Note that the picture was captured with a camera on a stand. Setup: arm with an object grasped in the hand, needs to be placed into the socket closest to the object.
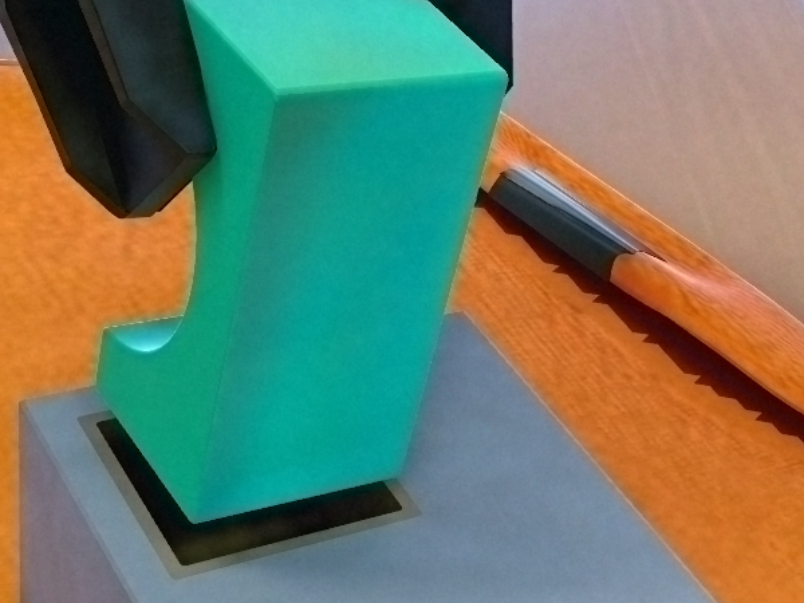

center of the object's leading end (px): [246, 433]
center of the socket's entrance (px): [248, 465]
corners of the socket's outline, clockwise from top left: [94, 422], [306, 377], [404, 509], [181, 566]
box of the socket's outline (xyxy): [94, 377, 404, 566]
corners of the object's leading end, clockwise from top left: [92, 386], [294, 351], [400, 479], [192, 528]
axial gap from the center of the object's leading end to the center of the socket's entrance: 3.9 mm
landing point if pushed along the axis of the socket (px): [244, 456]
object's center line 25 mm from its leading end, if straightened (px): [261, 275]

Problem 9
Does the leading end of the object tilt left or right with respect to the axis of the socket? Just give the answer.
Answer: left

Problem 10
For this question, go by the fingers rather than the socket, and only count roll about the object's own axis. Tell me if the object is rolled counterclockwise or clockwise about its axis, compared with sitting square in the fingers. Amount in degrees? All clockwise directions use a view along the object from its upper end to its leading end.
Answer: counterclockwise, 6 deg

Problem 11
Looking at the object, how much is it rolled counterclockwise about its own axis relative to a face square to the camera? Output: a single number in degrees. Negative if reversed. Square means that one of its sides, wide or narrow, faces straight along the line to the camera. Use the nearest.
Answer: +35

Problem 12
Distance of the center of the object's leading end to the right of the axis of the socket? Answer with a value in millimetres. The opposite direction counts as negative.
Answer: -0.6

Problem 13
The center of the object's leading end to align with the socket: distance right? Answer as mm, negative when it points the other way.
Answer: +0.6

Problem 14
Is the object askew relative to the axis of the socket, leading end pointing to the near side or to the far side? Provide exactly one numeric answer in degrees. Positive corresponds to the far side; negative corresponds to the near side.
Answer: -1

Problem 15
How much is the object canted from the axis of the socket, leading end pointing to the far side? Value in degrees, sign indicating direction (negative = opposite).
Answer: -1

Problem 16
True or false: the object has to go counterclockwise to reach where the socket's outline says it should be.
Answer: False.

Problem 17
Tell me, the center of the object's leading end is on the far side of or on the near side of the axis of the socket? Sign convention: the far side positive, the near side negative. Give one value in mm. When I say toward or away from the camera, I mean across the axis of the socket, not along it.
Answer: +1.9

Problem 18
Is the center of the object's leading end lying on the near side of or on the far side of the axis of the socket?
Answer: far side
